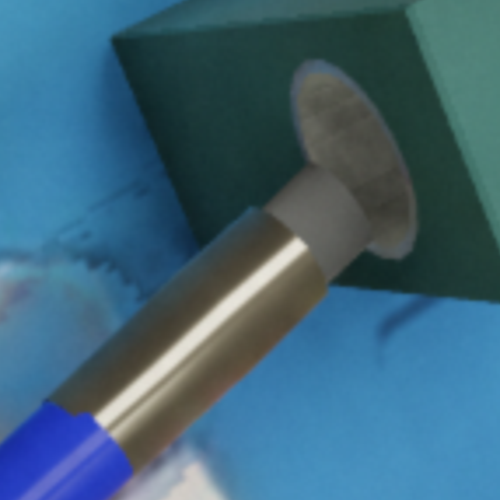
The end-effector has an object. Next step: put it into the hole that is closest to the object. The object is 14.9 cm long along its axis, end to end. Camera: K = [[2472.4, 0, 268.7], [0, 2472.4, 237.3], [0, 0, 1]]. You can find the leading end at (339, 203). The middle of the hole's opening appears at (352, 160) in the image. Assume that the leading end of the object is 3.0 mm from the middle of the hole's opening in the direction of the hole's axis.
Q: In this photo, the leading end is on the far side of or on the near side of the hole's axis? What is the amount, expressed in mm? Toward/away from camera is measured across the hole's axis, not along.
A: 0.5 mm to the near side

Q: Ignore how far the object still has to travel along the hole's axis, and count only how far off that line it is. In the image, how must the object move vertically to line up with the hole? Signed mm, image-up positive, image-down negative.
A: +2.5 mm

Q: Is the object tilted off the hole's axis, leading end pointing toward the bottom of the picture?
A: no

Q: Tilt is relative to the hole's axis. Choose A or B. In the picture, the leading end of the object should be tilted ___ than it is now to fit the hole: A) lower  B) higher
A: A
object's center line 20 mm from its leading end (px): (159, 373)
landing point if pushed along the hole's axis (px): (370, 186)
